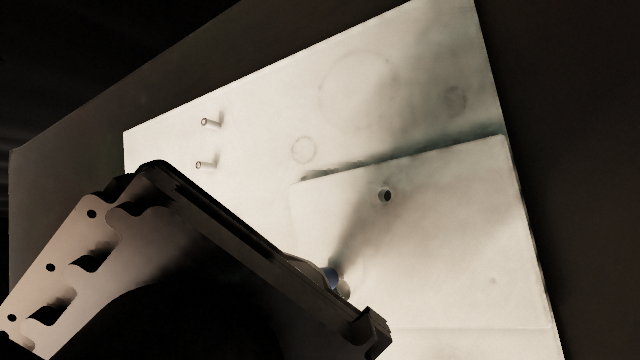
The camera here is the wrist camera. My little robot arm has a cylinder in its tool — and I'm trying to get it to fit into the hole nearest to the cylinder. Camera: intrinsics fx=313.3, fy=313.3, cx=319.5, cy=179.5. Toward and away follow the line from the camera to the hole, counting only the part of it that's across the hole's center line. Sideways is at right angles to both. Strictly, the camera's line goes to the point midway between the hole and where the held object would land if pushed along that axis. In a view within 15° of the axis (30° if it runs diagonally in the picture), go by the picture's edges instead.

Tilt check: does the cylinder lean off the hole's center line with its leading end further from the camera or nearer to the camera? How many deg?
7° further
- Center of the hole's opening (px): (339, 290)
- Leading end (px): (328, 278)
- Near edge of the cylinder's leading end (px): (337, 273)
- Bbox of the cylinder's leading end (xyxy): [318, 266, 338, 290]
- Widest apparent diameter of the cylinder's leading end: 23 px
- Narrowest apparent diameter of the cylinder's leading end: 20 px
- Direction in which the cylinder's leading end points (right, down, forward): [0.41, 0.22, 0.89]
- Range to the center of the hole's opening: 23.2 cm
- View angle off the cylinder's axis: 23°
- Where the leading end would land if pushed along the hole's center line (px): (330, 277)
